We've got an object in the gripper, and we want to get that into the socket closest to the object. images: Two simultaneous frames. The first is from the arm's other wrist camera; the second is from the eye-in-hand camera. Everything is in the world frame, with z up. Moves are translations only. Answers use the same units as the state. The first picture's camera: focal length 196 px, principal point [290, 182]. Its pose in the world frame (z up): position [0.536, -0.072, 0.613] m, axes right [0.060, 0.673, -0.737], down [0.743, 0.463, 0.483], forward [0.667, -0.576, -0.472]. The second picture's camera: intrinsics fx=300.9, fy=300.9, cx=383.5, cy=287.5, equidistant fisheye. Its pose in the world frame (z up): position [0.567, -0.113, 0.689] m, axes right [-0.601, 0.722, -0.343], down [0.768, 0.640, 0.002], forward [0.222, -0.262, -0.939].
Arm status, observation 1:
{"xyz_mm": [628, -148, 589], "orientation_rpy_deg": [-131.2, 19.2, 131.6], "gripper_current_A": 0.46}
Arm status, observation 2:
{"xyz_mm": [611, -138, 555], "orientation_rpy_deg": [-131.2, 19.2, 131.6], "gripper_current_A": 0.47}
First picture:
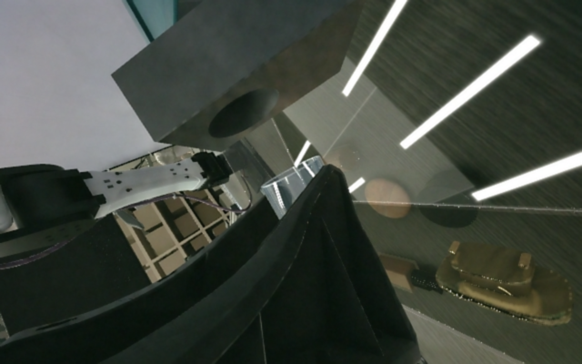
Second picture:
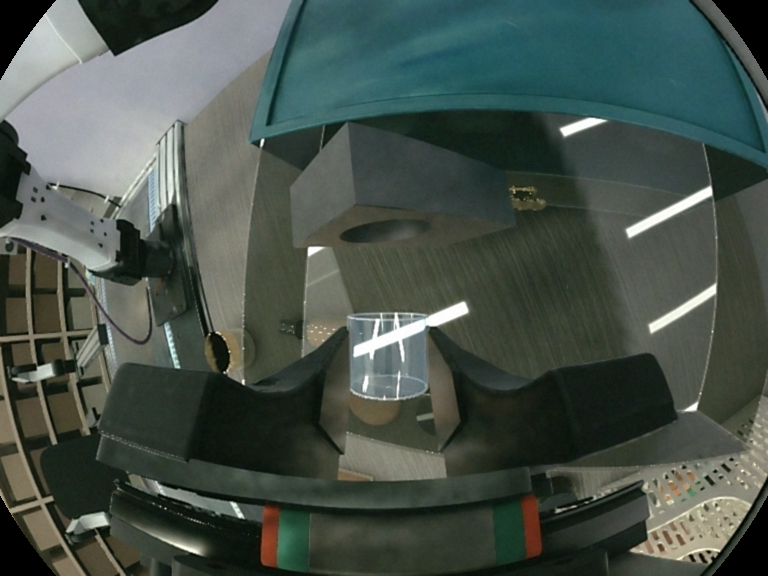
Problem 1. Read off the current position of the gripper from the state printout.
[611, -138, 555]

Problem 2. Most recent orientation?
[-131.2, 19.2, 131.6]
